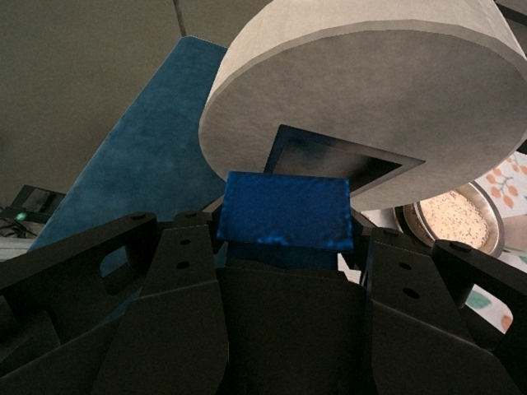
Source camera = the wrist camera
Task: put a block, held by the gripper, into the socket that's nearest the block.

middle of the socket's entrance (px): (319, 177)
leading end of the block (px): (283, 195)
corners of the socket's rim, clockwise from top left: (289, 136), (403, 164), (336, 200), (266, 185)
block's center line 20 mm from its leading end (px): (281, 223)
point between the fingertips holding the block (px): (282, 212)
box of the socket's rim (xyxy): [266, 136, 403, 200]
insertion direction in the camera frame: [0.16, -0.93, 0.34]
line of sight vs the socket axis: 62 degrees
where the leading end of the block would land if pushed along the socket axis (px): (286, 174)
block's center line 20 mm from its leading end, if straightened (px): (279, 222)
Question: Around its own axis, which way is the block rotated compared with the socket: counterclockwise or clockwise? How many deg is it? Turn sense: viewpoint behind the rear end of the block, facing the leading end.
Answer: counterclockwise, 12 degrees
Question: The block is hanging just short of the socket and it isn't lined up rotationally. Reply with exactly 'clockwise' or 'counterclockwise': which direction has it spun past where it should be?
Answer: counterclockwise
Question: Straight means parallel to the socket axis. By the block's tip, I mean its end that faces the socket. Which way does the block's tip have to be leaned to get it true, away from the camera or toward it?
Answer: Away
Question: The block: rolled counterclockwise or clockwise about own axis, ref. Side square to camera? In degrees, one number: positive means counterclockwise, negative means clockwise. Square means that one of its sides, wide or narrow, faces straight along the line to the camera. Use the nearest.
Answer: -2
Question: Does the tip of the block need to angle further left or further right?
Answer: Further right
